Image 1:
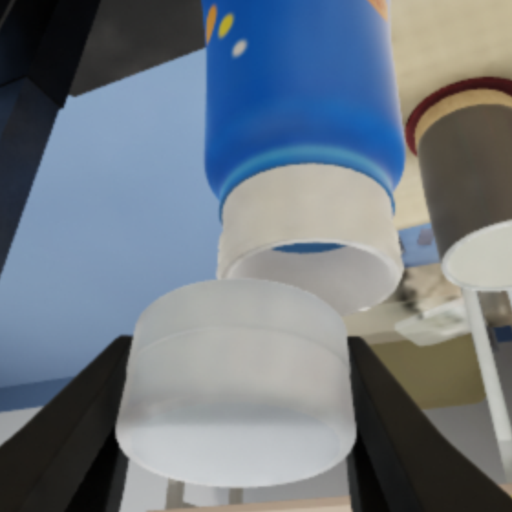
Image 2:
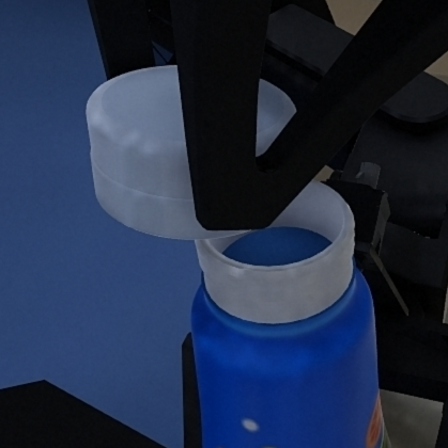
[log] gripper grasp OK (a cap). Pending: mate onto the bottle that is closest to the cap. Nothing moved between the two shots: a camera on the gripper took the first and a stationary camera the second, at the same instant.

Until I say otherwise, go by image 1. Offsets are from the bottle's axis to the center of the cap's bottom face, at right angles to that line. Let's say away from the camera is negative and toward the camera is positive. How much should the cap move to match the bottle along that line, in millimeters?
+11.0 mm
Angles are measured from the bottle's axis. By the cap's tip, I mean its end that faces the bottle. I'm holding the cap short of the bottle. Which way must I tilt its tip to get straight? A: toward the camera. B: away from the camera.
A
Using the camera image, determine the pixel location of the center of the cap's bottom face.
(241, 338)
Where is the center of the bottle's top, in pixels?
(310, 283)
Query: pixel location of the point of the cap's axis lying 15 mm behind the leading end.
(238, 417)
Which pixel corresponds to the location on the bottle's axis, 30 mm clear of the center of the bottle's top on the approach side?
(319, 465)
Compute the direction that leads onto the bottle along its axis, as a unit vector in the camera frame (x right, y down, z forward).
[-0.01, -0.76, 0.66]
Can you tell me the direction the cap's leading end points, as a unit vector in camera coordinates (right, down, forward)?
[-0.01, -0.65, 0.76]
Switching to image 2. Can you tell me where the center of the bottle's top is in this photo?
(275, 218)
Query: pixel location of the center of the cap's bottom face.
(198, 185)
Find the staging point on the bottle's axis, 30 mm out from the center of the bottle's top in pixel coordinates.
(263, 97)
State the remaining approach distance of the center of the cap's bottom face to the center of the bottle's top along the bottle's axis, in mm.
6.0 mm
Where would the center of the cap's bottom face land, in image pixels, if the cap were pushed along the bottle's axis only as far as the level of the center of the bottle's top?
(202, 206)
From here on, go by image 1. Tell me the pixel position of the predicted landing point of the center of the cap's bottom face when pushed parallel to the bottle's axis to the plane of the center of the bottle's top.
(242, 309)
